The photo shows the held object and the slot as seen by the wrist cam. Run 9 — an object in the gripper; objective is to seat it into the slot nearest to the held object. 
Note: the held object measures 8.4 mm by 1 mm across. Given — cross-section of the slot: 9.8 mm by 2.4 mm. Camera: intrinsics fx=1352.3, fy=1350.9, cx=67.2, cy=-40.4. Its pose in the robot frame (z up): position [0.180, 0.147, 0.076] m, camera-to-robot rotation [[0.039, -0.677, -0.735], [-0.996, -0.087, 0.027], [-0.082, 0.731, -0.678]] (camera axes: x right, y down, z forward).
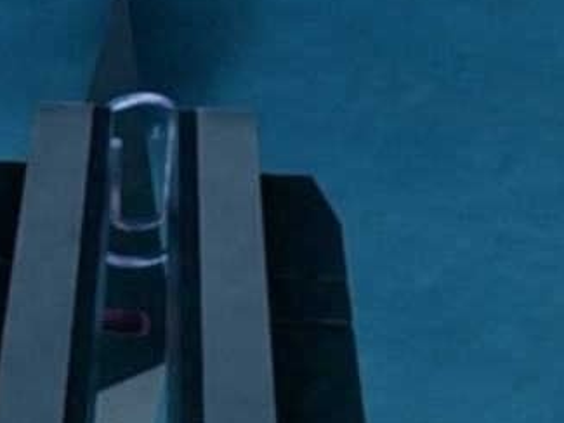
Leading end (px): [137, 264]
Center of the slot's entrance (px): [98, 320]
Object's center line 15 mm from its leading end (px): [140, 182]
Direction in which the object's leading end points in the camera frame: [0.01, 0.68, 0.73]
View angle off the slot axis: 28°
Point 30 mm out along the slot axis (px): [116, 163]
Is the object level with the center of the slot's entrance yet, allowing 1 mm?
No
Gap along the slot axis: 11 mm
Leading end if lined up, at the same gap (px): [104, 267]
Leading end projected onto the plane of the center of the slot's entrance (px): [129, 316]
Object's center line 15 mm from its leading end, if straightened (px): [149, 183]
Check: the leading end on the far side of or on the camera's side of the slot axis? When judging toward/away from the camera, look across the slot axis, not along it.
Far side
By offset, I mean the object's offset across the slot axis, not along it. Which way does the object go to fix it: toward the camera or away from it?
Toward the camera, 1 mm.
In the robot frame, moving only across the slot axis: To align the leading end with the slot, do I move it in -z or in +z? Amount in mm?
1 mm +z
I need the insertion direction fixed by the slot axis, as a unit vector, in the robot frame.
[-1.00, 0.00, 0.00]
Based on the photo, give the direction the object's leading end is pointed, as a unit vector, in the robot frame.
[-1.00, -0.05, 0.00]
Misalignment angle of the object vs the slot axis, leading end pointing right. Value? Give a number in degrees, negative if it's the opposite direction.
3
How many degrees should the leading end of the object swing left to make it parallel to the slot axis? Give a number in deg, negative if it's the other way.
3
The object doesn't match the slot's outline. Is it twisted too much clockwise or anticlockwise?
anticlockwise
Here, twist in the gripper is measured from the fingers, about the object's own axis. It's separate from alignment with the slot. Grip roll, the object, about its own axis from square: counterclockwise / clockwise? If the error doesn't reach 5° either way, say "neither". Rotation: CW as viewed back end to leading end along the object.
Counterclockwise
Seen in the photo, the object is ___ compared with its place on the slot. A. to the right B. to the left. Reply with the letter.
A
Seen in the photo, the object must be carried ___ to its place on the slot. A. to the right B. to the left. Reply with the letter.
B
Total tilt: 3°
